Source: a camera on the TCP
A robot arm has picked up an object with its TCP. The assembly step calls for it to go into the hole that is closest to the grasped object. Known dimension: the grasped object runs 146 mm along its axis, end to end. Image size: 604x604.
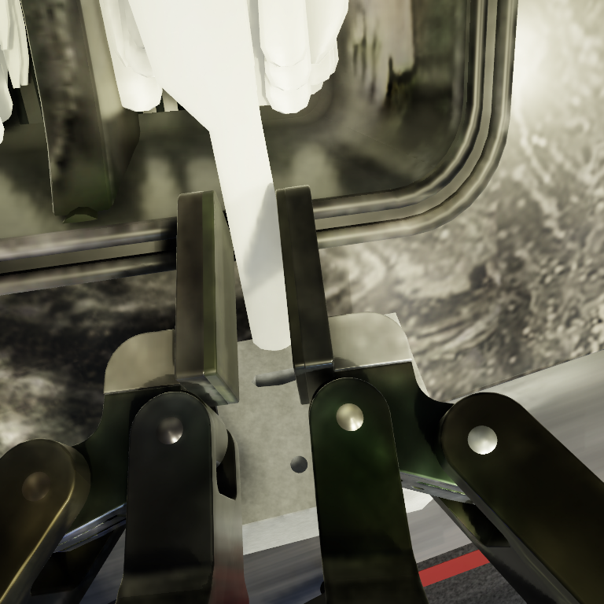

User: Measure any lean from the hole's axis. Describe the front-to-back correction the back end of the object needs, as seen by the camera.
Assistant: Leaning toward the camera
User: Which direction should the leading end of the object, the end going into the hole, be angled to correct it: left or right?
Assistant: left
